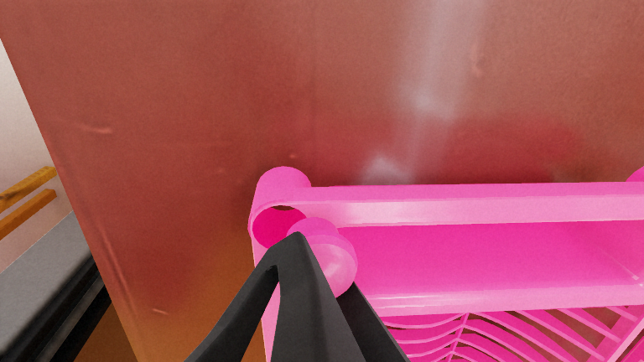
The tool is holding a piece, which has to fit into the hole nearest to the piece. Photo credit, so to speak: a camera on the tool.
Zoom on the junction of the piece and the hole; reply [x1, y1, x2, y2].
[240, 150, 430, 340]
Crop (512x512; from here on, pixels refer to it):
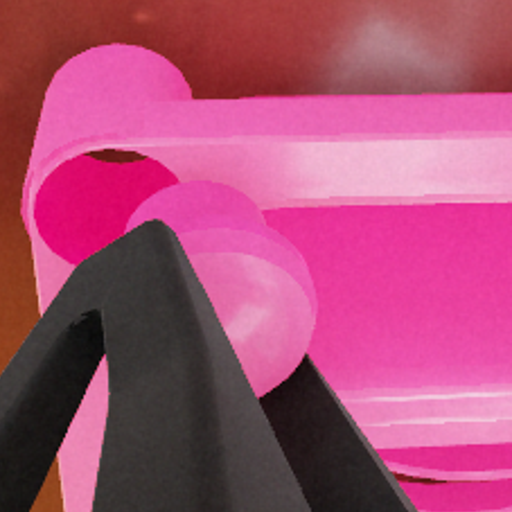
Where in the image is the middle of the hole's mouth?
(112,213)
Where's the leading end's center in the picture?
(195,242)
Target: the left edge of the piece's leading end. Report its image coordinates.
(122,245)
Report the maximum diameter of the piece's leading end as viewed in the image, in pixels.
145 px
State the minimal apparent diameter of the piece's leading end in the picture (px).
117 px
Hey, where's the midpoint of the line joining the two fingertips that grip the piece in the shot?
(196,307)
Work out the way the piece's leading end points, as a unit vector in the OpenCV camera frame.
[-0.13, -0.43, 0.89]
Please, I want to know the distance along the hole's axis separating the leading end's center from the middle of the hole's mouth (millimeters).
4.7 mm
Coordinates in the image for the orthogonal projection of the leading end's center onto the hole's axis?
(110,233)
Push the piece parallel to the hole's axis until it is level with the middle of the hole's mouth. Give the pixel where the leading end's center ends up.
(194,222)
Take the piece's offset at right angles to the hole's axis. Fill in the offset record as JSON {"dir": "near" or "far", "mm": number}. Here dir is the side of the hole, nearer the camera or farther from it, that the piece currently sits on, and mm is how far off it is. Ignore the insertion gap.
{"dir": "far", "mm": 2.0}
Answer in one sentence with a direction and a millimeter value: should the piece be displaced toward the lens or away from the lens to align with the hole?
It should be displaced 2.0 mm toward the lens.
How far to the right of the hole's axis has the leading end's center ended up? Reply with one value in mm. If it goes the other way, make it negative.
12.8
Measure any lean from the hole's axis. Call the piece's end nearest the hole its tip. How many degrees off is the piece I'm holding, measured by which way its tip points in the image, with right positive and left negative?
-3°
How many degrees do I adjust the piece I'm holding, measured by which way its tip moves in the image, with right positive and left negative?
3°
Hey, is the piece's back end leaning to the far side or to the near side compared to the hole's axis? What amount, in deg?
near side, 3°
